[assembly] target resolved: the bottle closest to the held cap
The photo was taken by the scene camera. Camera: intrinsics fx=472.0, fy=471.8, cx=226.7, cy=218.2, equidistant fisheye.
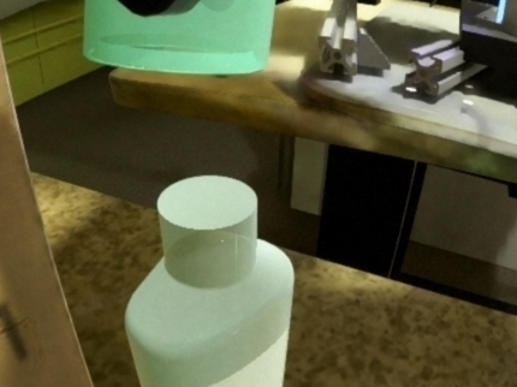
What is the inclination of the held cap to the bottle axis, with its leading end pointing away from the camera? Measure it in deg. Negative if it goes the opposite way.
-7
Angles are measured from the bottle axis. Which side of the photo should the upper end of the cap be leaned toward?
The left.
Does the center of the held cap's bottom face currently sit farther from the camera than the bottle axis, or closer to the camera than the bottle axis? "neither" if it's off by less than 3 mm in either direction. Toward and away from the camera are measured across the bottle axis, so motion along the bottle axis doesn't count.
closer
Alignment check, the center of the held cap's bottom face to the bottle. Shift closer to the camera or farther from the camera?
farther
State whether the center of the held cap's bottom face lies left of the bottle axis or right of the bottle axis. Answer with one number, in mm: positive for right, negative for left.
-4
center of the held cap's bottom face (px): (175, 58)
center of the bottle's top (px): (207, 200)
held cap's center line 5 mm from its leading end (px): (178, 18)
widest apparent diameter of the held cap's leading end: 183 px
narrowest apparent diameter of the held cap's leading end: 27 px
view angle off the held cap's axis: 82°
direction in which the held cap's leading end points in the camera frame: [-0.10, 0.88, 0.46]
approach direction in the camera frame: [0.01, 0.82, 0.57]
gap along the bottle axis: 29 mm
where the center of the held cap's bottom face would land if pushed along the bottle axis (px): (188, 247)
